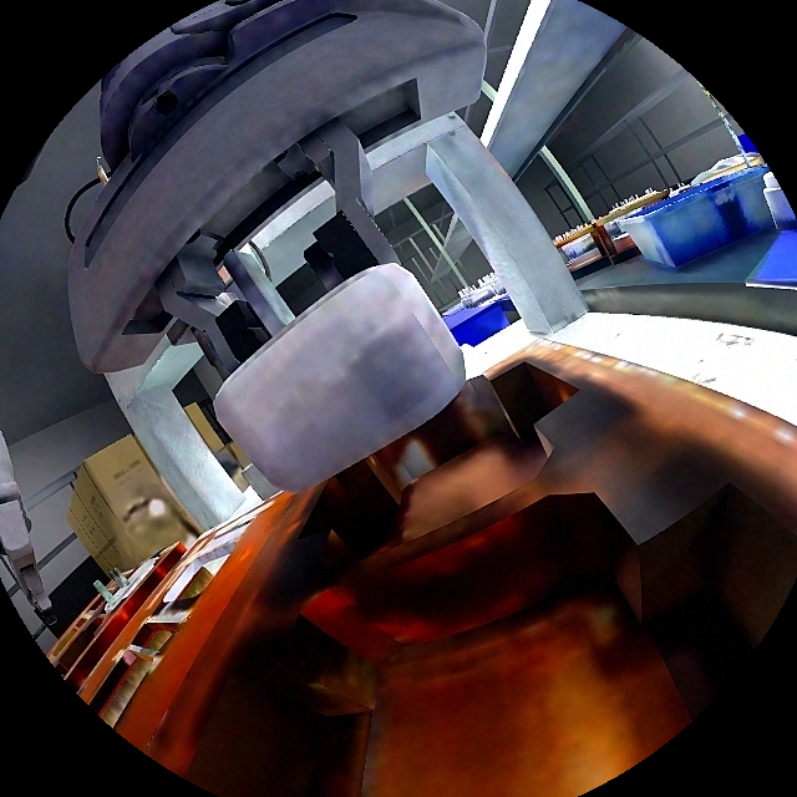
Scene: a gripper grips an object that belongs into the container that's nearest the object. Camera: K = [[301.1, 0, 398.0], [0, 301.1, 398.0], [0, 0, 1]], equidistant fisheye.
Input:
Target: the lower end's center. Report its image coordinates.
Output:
(380, 399)
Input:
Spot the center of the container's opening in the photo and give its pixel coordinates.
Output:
(423, 445)
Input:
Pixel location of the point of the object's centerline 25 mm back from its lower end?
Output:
(332, 334)
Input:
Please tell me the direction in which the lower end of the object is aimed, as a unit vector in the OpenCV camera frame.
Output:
[0.56, 0.79, 0.27]
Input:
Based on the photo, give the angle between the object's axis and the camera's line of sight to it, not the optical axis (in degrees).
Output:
76.1
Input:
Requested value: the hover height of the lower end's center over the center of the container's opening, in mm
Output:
19.9
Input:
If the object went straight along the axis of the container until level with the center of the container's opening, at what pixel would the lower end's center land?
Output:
(413, 449)
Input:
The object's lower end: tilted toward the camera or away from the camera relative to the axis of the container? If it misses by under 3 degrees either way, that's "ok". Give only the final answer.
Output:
away
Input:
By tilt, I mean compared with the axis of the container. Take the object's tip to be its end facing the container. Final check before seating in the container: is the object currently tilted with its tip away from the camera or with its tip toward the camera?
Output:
It is tilted with its tip 4.4° away from the camera.
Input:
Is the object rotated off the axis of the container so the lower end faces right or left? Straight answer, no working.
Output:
right
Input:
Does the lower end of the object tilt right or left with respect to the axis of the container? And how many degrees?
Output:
1.9 degrees right
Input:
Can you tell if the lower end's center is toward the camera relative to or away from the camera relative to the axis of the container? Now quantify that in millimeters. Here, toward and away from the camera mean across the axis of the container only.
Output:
2.3 mm away
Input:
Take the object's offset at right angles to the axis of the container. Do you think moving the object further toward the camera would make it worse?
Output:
No
